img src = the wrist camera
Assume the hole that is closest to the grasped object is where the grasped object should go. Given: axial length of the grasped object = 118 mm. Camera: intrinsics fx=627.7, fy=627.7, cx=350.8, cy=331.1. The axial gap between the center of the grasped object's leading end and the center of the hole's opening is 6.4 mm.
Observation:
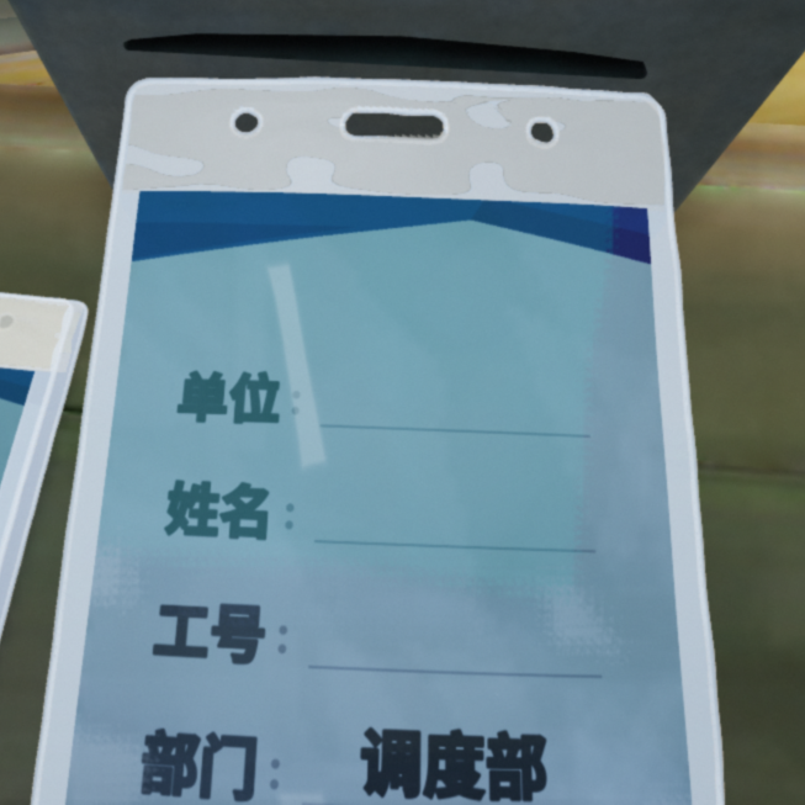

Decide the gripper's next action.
Tilt the grasped object's rear end 11 degrees towards the camera, pivoting on its leading end. Move the grasped object 2.0 mm left. Then push it straight in.
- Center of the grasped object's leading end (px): x=395, y=83
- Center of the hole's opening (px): x=383, y=50
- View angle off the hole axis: 41 degrees
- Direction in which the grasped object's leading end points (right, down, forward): [0.04, -0.97, 0.23]
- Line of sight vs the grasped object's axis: 55 degrees
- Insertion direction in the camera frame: [0.07, -0.91, 0.41]
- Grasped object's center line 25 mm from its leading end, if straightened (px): x=386, y=236
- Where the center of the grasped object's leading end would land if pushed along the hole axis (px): x=397, y=50
